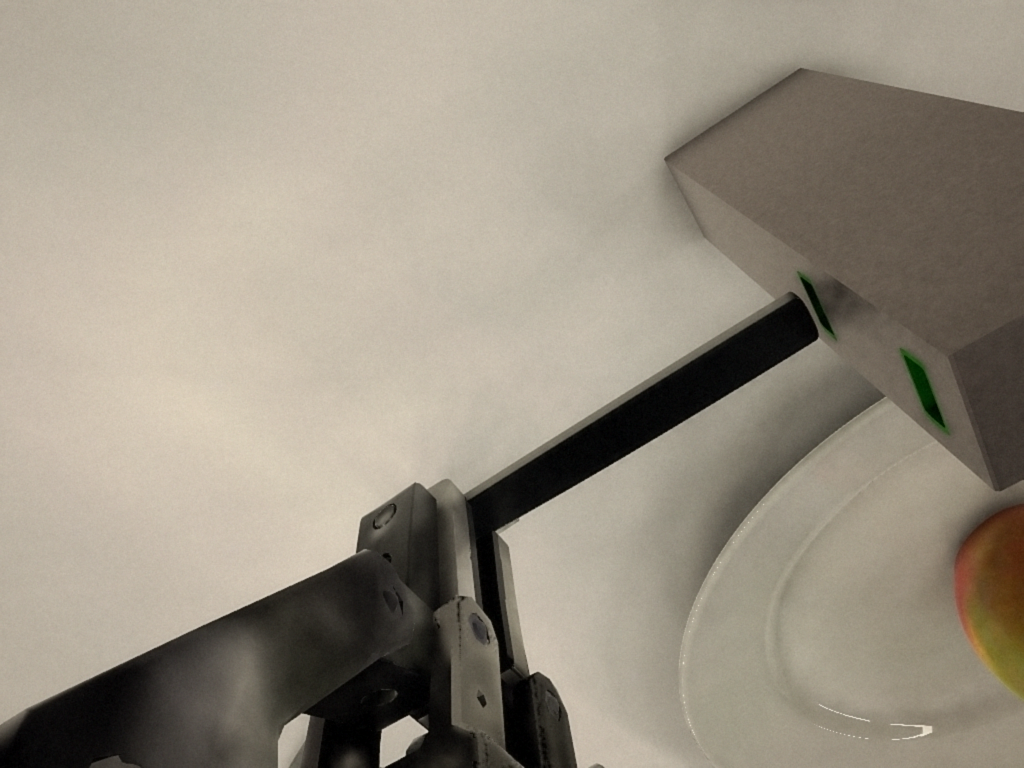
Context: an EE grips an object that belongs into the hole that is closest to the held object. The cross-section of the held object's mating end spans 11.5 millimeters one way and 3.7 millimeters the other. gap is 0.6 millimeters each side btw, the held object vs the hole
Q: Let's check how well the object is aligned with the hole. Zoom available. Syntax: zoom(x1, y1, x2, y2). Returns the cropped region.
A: zoom(580, 150, 890, 460)
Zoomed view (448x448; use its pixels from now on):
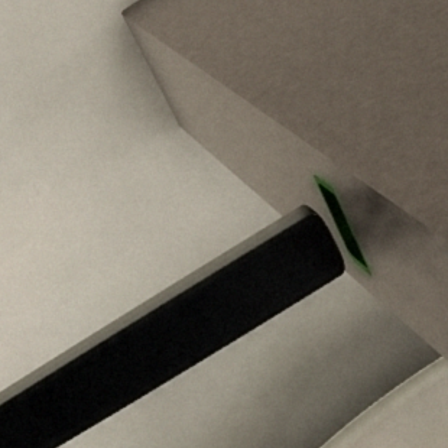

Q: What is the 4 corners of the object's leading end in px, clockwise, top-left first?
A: (308, 199), (318, 208), (350, 271), (339, 261)

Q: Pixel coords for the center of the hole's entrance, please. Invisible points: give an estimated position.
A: (342, 225)

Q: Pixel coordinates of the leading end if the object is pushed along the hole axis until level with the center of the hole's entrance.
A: (346, 225)

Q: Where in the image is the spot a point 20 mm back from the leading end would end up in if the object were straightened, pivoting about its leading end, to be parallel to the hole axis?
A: (193, 315)

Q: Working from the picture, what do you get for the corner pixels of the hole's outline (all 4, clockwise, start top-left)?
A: (316, 181), (335, 194), (368, 268), (349, 253)

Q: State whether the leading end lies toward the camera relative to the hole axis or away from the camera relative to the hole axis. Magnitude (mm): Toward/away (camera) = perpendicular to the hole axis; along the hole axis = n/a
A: 1.6 mm toward

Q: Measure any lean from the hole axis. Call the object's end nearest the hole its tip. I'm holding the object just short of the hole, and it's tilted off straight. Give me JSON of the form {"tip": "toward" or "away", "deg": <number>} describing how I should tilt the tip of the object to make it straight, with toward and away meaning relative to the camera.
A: {"tip": "away", "deg": 2}

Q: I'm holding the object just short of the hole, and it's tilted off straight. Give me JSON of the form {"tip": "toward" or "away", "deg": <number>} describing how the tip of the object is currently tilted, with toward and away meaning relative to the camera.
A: {"tip": "toward", "deg": 2}

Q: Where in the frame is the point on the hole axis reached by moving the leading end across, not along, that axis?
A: (325, 235)

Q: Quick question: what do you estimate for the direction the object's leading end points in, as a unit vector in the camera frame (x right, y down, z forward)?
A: [0.83, -0.52, -0.21]

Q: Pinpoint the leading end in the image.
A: (329, 235)
